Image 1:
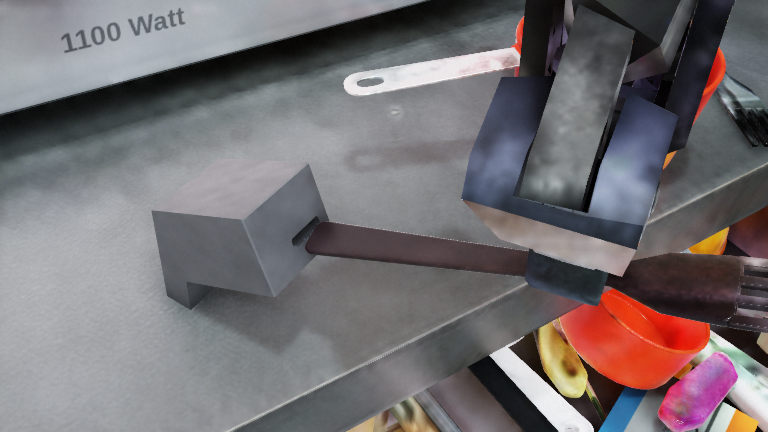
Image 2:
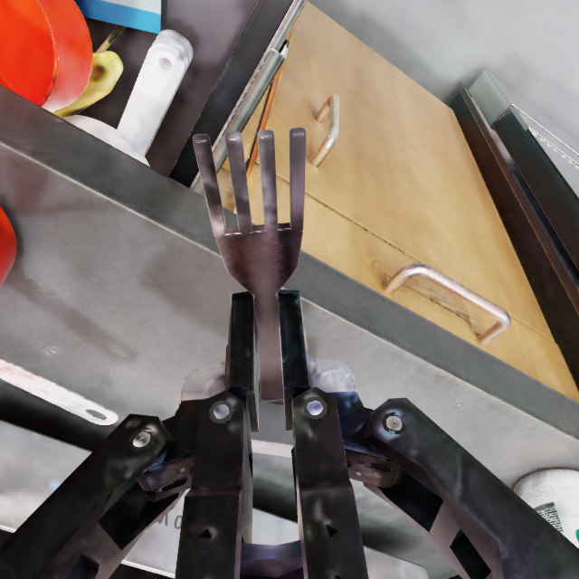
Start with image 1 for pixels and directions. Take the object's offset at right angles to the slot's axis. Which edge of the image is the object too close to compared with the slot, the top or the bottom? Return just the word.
bottom
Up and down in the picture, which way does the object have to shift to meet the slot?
Up
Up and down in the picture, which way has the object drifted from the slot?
Down
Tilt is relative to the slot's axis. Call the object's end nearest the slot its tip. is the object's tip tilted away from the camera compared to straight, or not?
no
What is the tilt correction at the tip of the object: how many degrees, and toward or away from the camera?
7° away from the camera
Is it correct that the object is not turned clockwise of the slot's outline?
Yes
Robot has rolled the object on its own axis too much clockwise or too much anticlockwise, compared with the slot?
anticlockwise
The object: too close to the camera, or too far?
Too close
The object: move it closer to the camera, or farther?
Farther
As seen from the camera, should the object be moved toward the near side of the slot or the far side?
far
